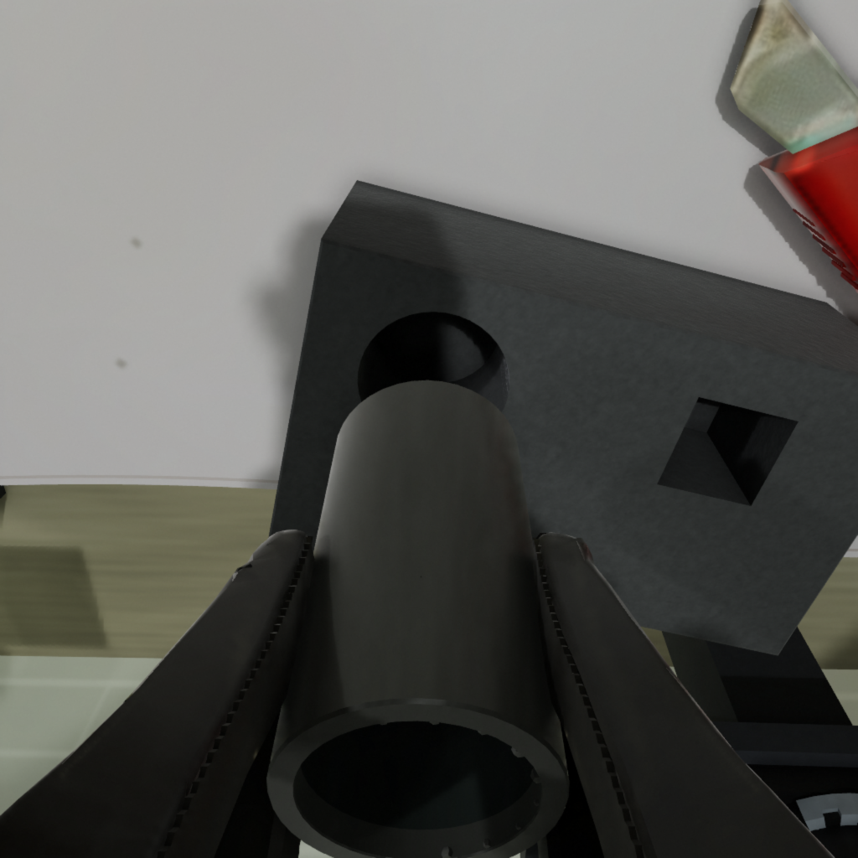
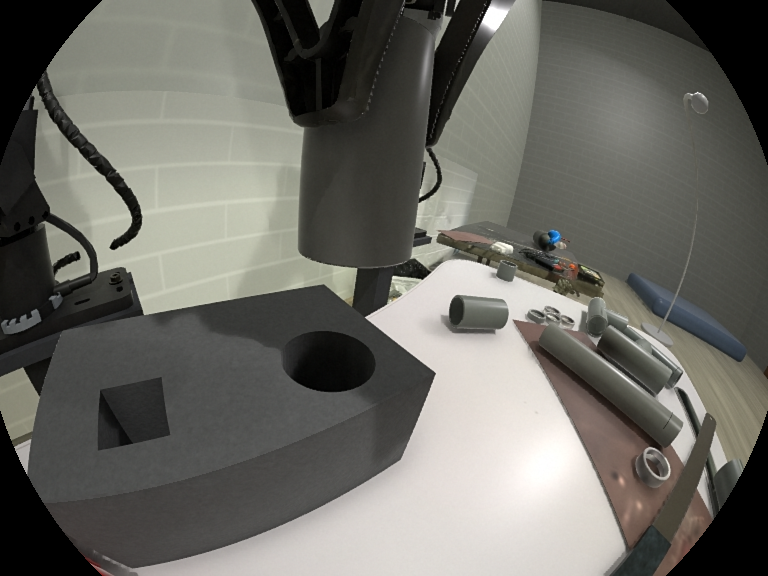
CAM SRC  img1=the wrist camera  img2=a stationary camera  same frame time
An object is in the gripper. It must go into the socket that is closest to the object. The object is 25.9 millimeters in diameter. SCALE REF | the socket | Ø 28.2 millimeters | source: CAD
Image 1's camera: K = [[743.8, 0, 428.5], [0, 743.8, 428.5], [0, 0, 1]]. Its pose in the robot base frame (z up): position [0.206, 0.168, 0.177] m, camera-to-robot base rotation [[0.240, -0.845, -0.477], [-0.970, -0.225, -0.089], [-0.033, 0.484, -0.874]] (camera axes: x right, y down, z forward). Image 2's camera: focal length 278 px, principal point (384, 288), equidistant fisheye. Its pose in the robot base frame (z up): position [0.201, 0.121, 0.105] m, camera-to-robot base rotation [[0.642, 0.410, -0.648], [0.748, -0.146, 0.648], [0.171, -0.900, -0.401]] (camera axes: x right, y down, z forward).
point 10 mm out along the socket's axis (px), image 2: (330, 329)
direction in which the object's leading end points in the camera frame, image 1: [0.01, -0.55, 0.84]
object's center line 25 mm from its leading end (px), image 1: (423, 585)
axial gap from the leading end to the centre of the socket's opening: 34.2 mm
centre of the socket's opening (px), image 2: (328, 357)
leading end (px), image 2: (354, 250)
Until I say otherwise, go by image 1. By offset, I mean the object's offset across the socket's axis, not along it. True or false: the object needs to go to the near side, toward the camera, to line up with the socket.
False
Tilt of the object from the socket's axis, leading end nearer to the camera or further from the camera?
nearer
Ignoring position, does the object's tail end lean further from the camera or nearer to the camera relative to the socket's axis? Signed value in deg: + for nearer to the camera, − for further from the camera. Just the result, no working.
-4
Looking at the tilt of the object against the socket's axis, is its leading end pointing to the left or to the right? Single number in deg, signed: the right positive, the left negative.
-1
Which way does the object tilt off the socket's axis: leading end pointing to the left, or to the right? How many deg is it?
1° left
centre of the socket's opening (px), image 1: (433, 384)
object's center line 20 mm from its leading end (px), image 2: (362, 162)
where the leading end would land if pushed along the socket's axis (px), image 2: (340, 365)
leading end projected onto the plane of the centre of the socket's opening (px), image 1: (433, 361)
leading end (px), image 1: (426, 458)
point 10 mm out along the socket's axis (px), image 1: (431, 409)
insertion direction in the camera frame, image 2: [-0.17, 0.90, 0.40]
